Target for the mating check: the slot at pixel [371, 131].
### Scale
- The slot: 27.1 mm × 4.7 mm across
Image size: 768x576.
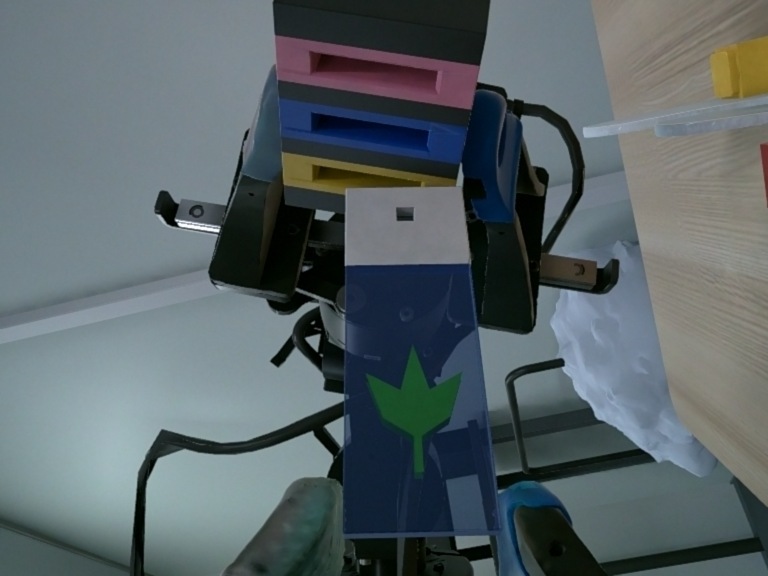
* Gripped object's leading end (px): (403, 191)
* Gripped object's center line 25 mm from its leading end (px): (408, 280)
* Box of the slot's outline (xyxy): [314, 115, 430, 148]
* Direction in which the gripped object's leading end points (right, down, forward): [-0.02, -0.82, 0.58]
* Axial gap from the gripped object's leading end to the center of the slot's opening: 13.7 mm
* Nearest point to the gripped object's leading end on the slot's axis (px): (360, 170)
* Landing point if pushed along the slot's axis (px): (411, 152)
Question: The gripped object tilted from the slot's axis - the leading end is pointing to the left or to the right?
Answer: Left
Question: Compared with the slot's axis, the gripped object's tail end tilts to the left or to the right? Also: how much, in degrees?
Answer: 11° right
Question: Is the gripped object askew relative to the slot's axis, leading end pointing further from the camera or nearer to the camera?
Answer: Nearer
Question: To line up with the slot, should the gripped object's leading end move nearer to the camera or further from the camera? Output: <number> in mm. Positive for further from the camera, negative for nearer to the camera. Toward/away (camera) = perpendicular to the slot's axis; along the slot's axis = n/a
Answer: -3.0
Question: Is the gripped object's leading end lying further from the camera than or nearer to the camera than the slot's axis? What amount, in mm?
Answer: 3.0 mm further
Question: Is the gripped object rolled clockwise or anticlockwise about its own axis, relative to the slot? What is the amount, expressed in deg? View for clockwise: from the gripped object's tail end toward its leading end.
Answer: 4° anticlockwise
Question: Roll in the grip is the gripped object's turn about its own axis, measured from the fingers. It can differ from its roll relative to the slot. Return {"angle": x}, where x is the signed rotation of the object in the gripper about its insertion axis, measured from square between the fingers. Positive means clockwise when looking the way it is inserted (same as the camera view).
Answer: {"angle": 2}
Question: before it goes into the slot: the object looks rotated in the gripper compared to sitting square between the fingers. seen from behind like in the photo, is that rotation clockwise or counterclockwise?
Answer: clockwise
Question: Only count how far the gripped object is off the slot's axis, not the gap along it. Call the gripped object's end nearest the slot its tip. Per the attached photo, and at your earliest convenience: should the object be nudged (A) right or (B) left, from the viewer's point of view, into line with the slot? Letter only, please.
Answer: B
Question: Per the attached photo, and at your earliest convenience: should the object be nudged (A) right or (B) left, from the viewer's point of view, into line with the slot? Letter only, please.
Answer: B
